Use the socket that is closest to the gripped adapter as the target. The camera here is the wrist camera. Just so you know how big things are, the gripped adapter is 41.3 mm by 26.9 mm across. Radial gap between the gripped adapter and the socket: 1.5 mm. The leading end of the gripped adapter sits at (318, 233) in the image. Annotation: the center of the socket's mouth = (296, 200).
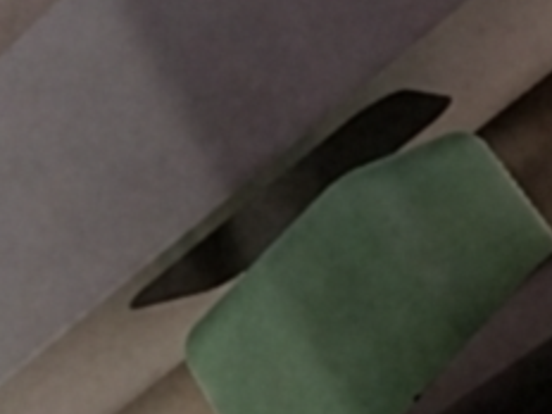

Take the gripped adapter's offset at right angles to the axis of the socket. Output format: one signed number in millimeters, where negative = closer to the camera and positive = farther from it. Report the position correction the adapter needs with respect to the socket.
6
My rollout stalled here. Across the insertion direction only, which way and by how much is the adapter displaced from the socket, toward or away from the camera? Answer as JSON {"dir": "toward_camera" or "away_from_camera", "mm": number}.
{"dir": "toward_camera", "mm": 6}
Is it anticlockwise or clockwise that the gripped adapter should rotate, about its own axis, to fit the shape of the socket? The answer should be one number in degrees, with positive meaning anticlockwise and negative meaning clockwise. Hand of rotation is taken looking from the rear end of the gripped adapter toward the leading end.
-24
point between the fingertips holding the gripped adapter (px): (466, 391)
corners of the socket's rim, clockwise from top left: (108, 316), (389, 86), (463, 98), (226, 287)
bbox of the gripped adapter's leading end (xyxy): [164, 113, 478, 347]
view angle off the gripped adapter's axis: 80°
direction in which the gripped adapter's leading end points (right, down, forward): [-0.54, -0.76, 0.36]
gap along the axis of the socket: 6 mm
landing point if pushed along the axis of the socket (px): (291, 192)
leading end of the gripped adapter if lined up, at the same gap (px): (322, 239)
